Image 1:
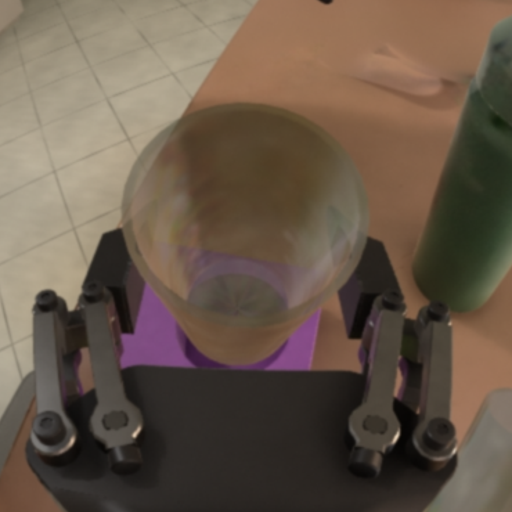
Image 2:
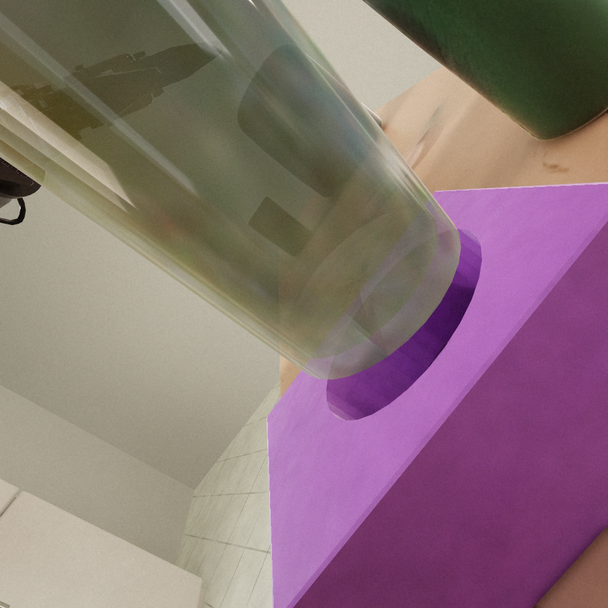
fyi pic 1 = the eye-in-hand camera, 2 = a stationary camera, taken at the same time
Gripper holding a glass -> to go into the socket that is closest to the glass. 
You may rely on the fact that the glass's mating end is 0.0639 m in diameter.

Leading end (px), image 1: [237, 310]
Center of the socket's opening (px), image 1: [232, 323]
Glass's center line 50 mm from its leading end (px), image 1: [239, 285]
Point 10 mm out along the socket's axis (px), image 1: [231, 315]
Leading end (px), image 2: [367, 290]
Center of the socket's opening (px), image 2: [393, 320]
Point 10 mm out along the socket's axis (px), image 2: [367, 301]
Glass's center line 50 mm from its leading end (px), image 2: [244, 172]
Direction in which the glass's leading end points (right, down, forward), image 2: [0.69, 0.59, 0.41]
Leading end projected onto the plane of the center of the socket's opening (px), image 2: [395, 310]
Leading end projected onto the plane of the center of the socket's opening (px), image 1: [238, 319]
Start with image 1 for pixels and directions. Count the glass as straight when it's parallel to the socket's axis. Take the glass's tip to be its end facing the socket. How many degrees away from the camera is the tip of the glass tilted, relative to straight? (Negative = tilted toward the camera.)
13.5°
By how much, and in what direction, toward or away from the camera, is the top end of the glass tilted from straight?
13.5° toward the camera
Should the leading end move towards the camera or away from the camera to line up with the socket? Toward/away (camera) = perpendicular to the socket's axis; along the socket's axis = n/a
Towards
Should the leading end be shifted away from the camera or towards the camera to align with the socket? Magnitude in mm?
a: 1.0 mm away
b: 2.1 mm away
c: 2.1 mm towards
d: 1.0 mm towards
c
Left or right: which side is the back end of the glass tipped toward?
Right
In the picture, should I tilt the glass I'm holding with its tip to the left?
No
